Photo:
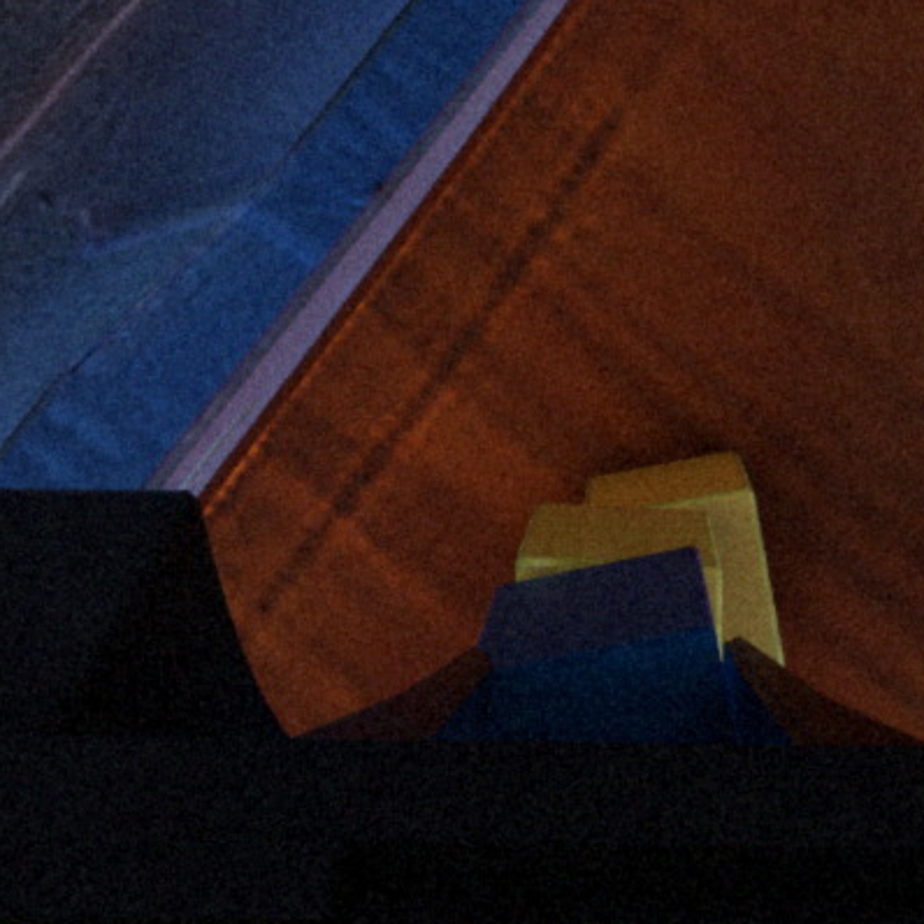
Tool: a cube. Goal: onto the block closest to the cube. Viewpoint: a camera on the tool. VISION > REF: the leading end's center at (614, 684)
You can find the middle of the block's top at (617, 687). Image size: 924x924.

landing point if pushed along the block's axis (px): (615, 682)
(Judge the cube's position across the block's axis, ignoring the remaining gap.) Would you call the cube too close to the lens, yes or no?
Yes
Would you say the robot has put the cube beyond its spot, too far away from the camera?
No
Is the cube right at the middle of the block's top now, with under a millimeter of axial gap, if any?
yes
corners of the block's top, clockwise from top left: (514, 558), (722, 560), (726, 826), (506, 823)
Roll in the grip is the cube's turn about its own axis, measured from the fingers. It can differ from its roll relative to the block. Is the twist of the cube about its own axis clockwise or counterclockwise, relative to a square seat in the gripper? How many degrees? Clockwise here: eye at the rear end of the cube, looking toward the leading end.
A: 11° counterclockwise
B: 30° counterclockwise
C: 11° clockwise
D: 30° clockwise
A
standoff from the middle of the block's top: 0.6 mm
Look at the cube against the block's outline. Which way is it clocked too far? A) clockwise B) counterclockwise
B
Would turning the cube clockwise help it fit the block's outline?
Yes.
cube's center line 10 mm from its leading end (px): (614, 720)
